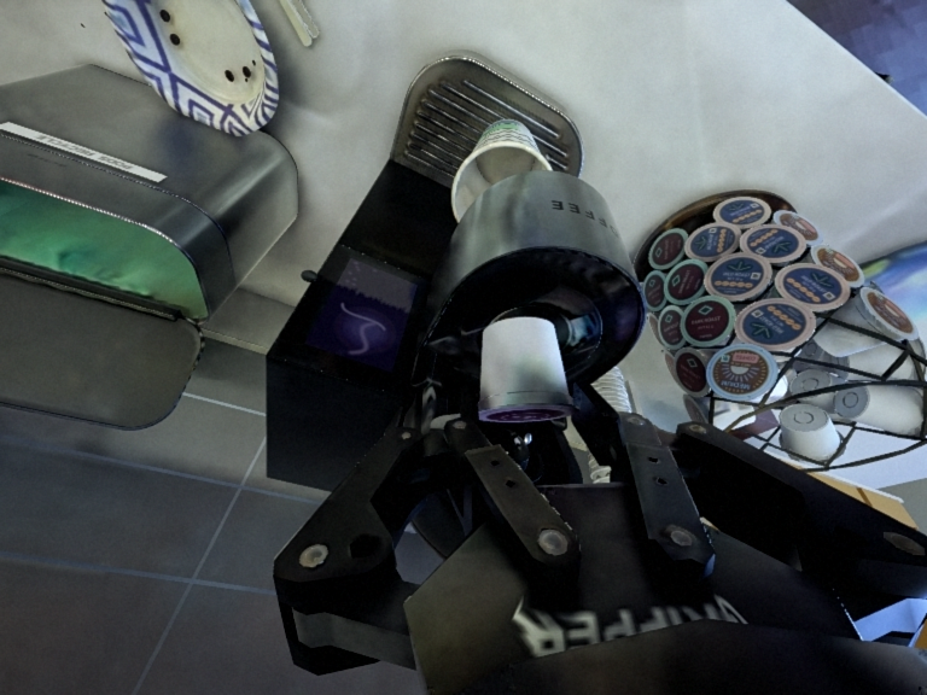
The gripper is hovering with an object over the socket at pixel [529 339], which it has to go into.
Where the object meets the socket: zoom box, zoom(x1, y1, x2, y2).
zoom(350, 90, 690, 430)
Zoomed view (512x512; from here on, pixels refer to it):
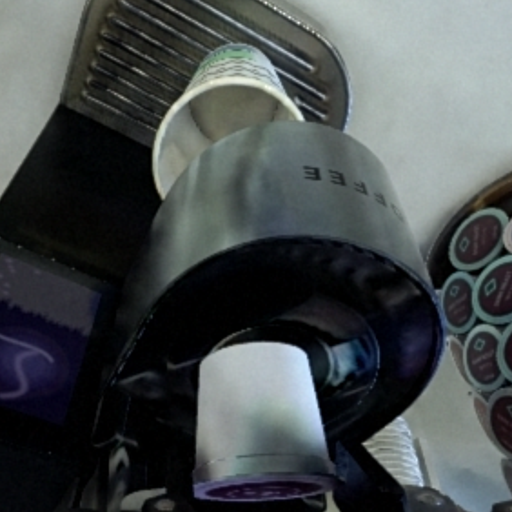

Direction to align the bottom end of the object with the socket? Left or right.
right

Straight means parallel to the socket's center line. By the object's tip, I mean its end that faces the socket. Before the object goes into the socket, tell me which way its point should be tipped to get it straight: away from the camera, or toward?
Away

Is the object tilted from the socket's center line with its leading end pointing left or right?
left

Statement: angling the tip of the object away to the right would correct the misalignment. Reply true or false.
true

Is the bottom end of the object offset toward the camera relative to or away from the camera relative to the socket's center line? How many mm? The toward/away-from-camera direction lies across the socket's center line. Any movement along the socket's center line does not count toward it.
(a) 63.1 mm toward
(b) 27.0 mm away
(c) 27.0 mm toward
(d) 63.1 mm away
c

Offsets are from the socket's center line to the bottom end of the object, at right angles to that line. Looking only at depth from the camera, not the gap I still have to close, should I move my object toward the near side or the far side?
Toward the far side.
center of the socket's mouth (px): [269, 376]
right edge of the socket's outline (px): [339, 373]
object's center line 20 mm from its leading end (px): [257, 417]
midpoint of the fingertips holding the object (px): [259, 468]
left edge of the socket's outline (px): [203, 378]
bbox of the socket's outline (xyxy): [203, 326, 338, 417]
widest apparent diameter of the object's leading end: 107 px
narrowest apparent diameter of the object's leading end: 40 px
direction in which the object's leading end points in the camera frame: [-0.03, -0.94, 0.34]
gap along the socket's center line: 18.3 mm
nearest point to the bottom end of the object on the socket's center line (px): [271, 411]
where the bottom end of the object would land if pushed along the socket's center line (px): [251, 327]
